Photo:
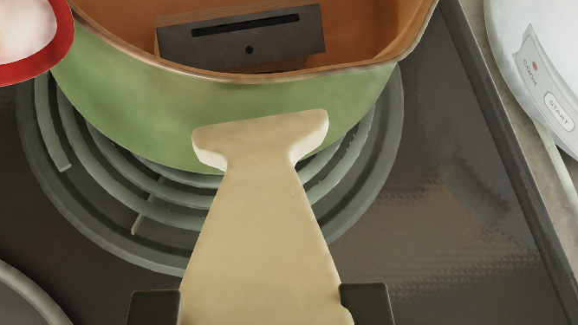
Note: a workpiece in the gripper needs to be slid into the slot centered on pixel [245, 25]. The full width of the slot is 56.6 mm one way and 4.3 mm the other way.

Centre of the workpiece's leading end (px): (260, 119)
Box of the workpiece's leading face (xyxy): [206, 108, 315, 129]
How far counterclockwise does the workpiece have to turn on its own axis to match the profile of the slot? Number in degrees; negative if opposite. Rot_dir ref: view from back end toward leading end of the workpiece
0
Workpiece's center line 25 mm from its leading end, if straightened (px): (267, 135)
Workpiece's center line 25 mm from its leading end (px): (260, 126)
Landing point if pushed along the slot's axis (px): (243, 75)
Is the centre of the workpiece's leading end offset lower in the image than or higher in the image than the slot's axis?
Lower
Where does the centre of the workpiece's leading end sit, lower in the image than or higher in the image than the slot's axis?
Lower
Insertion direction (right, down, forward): [-0.15, -0.16, 0.98]
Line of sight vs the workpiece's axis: 7°
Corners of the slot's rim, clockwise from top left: (190, 29), (298, 13), (299, 21), (192, 37)
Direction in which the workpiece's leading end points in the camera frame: [-0.04, -0.01, 1.00]
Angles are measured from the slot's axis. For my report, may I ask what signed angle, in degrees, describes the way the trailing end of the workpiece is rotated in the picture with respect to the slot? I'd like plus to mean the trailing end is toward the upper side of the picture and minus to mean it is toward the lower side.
+9°
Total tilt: 11°
